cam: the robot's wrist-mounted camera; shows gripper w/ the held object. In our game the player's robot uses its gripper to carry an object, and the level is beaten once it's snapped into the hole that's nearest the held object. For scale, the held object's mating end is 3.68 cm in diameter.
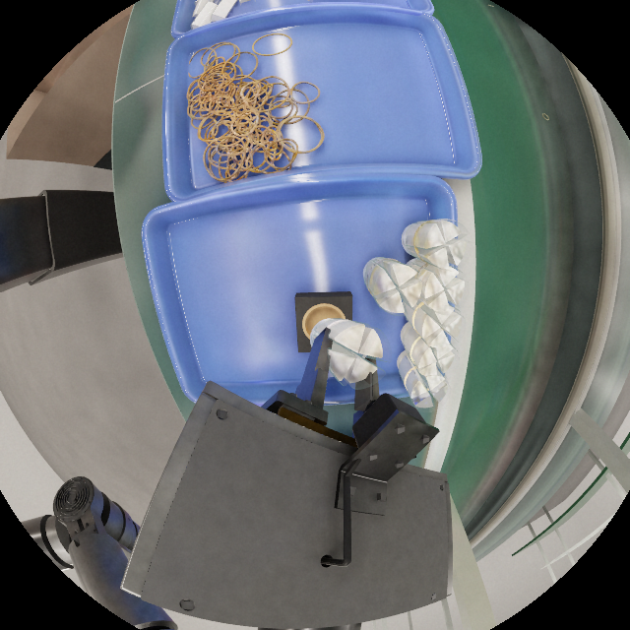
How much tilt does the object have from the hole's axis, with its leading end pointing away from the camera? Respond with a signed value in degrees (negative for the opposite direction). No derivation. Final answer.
14
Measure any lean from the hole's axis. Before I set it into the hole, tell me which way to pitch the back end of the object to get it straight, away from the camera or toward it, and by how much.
Away from the camera by 14°
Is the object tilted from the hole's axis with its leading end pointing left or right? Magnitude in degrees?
15° left
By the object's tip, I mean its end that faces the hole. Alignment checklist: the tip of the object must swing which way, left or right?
right
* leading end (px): (329,337)
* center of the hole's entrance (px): (324,324)
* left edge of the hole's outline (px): (305,326)
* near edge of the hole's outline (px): (322,306)
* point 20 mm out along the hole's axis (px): (324,332)
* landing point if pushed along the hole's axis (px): (327,324)
